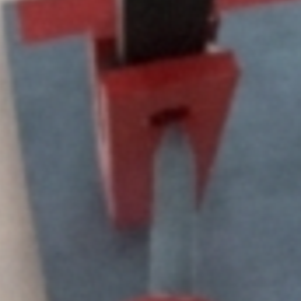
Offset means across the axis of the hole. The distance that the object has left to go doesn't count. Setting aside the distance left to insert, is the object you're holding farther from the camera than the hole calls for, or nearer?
Nearer

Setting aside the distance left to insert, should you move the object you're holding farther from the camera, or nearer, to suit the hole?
Farther

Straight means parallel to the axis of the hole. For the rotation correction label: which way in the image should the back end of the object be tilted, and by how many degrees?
Right, 13°

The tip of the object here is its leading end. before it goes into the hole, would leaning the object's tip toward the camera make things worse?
no

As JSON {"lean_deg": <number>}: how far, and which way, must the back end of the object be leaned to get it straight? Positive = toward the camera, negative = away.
{"lean_deg": -16}

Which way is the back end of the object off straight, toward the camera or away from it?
Toward the camera, by 16°.
